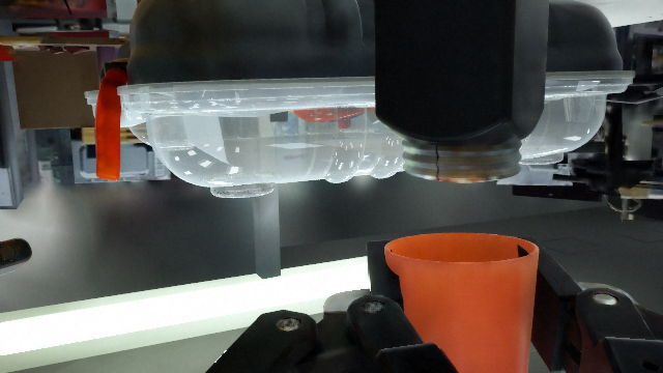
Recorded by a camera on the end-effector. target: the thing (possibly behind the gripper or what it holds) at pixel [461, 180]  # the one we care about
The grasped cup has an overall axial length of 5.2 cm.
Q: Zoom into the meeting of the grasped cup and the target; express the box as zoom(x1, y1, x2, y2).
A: zoom(330, 93, 610, 373)
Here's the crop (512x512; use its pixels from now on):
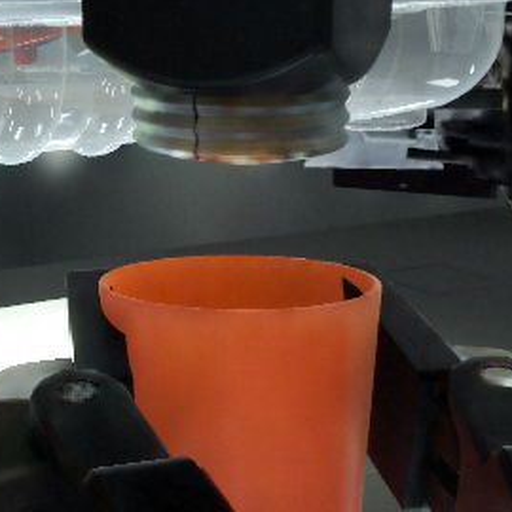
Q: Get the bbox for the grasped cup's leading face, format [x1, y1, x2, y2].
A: [98, 253, 381, 307]
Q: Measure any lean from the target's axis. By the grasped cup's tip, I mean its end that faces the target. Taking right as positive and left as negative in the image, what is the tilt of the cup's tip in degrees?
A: -3°
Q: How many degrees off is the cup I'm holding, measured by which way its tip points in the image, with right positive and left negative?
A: -3°
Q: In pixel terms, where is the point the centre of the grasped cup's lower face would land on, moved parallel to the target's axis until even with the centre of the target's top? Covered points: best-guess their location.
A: [237, 161]
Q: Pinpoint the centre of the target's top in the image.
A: [240, 159]
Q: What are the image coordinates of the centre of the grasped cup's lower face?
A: [235, 276]
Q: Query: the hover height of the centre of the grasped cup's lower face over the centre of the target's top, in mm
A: 17.1
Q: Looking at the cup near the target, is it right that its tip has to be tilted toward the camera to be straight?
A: Yes
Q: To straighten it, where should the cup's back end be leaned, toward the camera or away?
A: It should be leaned away from the camera.
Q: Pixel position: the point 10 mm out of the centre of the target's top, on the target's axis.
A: [239, 226]
